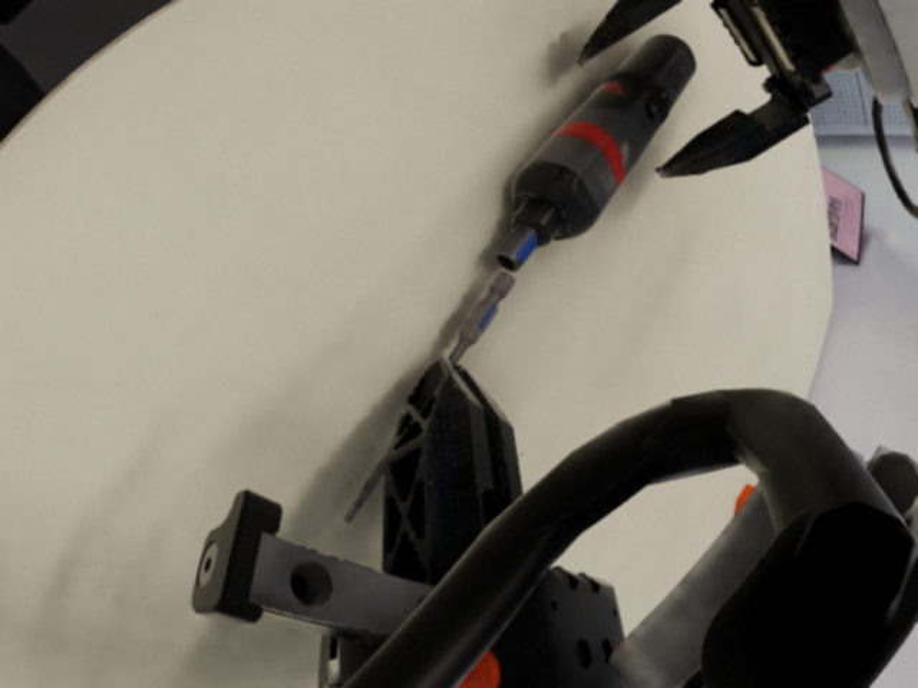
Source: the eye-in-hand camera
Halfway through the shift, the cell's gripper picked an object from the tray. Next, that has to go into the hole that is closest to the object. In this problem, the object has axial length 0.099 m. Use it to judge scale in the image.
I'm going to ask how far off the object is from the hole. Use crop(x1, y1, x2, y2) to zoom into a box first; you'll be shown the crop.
crop(430, 210, 580, 360)
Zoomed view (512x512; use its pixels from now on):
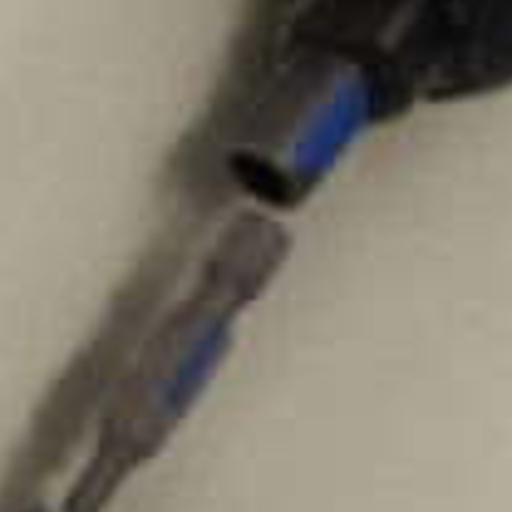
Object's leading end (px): (267, 224)
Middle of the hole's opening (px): (258, 178)
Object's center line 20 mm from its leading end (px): (160, 388)
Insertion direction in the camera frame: [0.59, -0.77, 0.23]
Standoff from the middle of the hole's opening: 3.7 mm
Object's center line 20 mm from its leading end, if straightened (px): (151, 375)
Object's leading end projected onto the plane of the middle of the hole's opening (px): (288, 197)

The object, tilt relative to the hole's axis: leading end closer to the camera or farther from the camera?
Closer

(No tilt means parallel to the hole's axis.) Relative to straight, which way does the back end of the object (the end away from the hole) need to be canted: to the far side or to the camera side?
Camera side

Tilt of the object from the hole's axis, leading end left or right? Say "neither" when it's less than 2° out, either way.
Left

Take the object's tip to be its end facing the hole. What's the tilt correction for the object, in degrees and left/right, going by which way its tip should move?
4° right
